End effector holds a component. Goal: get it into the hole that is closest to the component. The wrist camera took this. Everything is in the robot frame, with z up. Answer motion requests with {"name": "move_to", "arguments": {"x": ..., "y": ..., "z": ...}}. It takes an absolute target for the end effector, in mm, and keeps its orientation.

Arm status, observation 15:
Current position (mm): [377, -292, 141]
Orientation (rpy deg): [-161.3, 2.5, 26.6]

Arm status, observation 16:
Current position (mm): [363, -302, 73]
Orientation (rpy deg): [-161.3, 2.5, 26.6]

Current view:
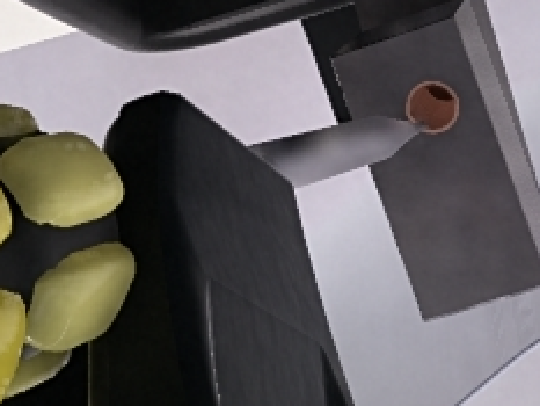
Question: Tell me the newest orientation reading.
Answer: [-161.3, 2.5, 26.6]
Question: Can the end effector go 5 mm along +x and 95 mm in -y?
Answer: {"name": "move_to", "arguments": {"x": 368, "y": -397, "z": 73}}
